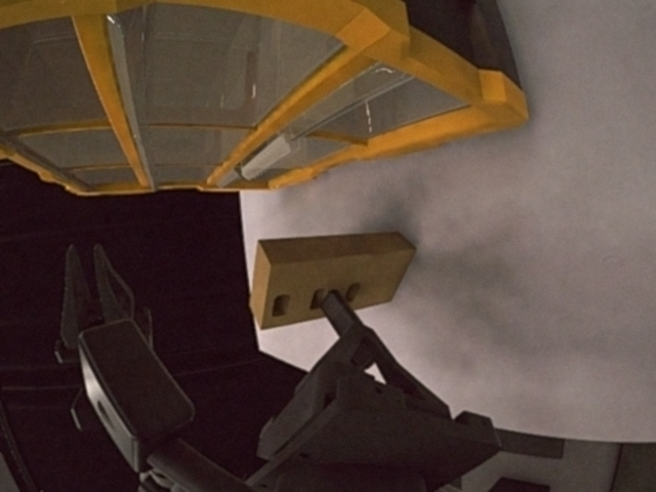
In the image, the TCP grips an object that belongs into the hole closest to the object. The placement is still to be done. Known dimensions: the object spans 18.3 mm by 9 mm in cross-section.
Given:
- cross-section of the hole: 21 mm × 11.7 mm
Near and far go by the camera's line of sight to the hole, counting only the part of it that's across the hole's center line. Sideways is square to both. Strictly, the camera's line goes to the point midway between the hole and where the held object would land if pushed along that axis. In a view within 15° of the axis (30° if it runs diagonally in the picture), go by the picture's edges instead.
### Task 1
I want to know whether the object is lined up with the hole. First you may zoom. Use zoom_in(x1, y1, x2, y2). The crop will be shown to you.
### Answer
zoom_in(270, 250, 390, 370)
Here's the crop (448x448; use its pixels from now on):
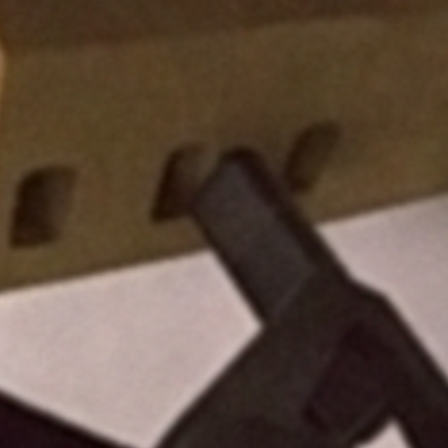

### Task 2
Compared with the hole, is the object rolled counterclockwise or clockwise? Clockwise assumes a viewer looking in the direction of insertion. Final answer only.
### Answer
clockwise

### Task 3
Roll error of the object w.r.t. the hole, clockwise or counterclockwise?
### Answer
clockwise

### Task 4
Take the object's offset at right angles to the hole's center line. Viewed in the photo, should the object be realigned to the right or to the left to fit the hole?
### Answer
Left

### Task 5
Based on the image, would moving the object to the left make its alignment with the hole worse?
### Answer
No
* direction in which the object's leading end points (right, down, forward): [-0.46, -0.57, 0.68]
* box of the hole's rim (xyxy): [149, 141, 218, 224]

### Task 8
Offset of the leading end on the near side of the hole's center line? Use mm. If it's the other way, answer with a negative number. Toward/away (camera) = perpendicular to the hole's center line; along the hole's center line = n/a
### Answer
-5
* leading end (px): (220, 178)
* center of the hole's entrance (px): (183, 184)

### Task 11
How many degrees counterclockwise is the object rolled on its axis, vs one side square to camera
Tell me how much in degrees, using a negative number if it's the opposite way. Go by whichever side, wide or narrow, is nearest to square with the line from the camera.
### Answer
+27

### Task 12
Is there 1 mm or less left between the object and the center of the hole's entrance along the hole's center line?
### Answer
yes
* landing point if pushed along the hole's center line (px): (219, 177)

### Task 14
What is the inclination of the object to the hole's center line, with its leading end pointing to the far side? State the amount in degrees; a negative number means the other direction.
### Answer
0

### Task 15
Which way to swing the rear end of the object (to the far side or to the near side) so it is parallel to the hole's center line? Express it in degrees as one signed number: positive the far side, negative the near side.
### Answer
0
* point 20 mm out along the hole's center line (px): (233, 261)

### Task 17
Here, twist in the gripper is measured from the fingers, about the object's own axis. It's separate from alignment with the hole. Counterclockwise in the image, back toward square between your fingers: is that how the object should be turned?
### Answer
Yes
